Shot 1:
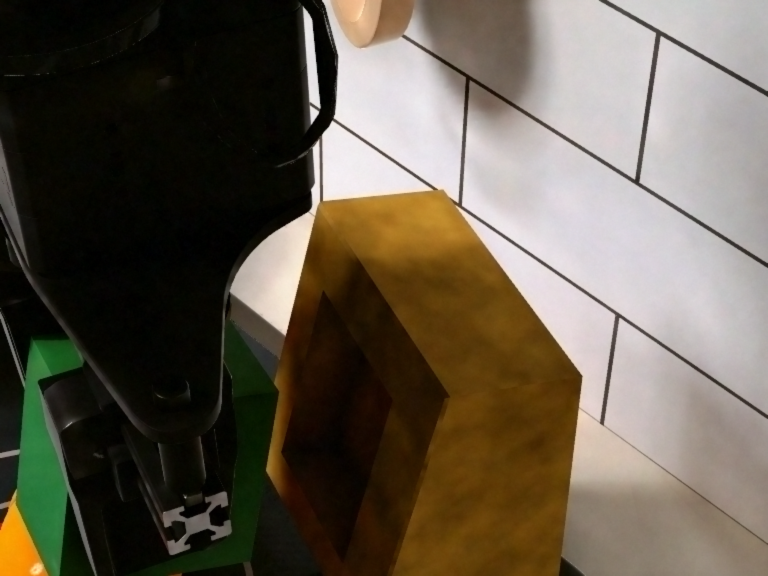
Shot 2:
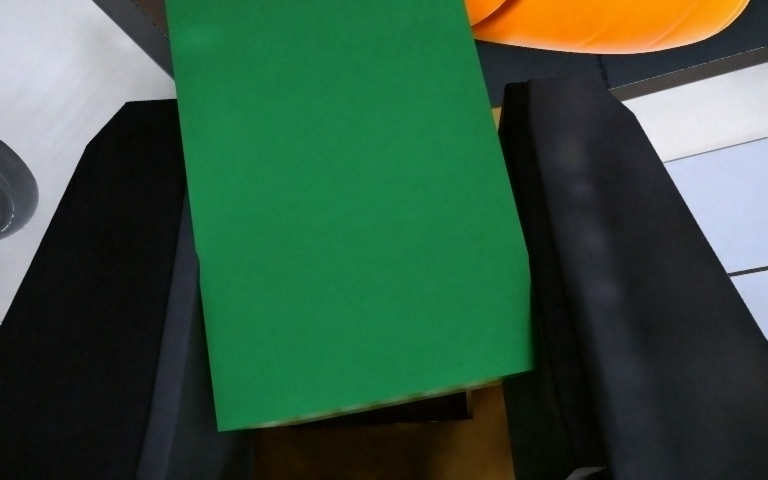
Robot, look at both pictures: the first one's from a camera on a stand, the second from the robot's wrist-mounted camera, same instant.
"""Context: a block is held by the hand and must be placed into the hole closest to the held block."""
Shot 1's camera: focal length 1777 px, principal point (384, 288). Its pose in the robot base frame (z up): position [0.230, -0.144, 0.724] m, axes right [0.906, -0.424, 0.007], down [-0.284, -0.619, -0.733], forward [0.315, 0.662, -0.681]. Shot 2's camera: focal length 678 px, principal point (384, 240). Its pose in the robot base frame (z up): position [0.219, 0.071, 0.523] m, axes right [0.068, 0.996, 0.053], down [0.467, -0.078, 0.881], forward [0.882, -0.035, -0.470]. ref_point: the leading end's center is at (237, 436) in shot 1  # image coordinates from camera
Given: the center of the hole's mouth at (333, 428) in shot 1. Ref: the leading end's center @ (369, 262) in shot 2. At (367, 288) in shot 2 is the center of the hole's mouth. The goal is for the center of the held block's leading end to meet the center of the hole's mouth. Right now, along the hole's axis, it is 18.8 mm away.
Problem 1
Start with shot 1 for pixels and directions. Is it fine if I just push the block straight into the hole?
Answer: No. Twist the block 8° clockwise, as seen from its rear end. Then guide it straight in.
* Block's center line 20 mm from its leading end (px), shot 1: (133, 451)
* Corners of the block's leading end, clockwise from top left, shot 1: (223, 311), (279, 391), (250, 561), (200, 475)
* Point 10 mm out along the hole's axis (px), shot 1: (284, 436)
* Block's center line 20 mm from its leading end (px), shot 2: (358, 221)
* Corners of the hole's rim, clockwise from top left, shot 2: (272, 172), (451, 159), (473, 419), (275, 430)
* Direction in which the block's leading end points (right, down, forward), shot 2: [0.04, 0.25, 0.97]
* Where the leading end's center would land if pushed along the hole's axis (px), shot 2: (378, 288)
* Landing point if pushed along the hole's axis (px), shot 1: (329, 421)
